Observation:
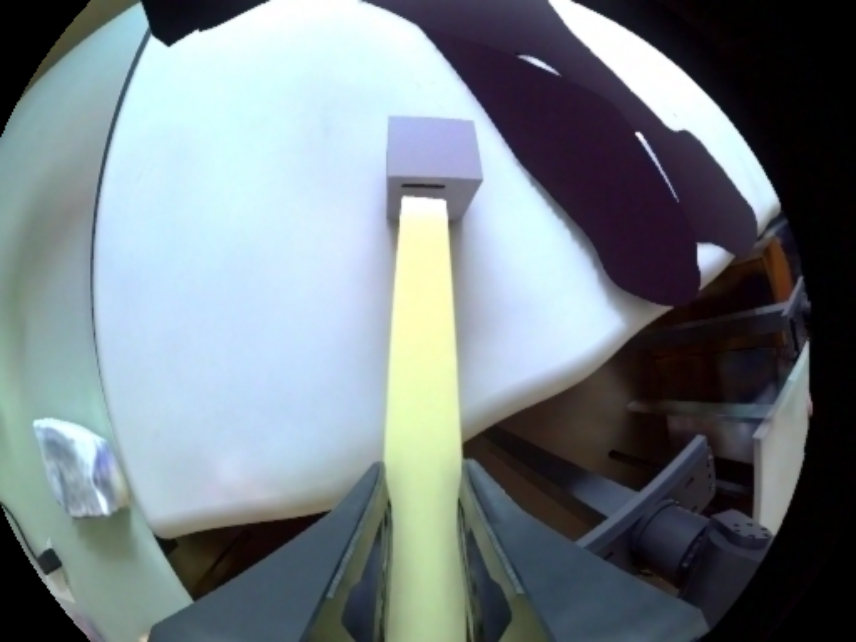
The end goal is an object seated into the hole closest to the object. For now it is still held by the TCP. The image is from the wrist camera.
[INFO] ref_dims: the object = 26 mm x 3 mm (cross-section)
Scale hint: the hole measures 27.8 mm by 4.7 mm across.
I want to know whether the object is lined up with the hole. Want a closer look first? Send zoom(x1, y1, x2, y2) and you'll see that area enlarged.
zoom(300, 120, 490, 310)
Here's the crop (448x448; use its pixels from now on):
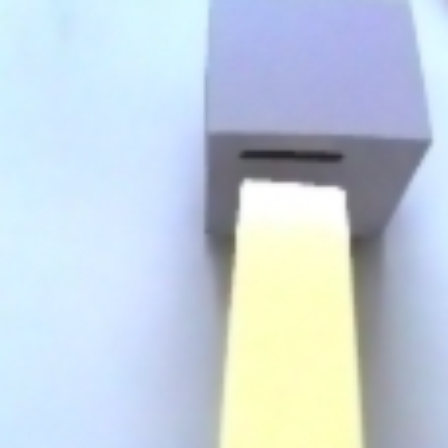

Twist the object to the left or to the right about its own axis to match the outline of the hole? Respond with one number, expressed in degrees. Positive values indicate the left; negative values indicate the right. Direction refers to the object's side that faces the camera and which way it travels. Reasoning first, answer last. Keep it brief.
Across its leading end, its midline runs from [242, 184] to [344, 193]
Matched to the hole, that would run from [242, 184] to [344, 193]
So it's rolled about 0°
Answer: 0

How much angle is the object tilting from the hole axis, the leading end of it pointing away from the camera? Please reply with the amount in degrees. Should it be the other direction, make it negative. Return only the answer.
27
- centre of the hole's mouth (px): [292, 155]
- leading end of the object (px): [293, 188]
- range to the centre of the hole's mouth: 20.4 cm
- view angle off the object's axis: 33 degrees
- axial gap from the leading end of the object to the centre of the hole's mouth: 12.2 mm
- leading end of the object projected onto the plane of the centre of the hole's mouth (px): [291, 148]
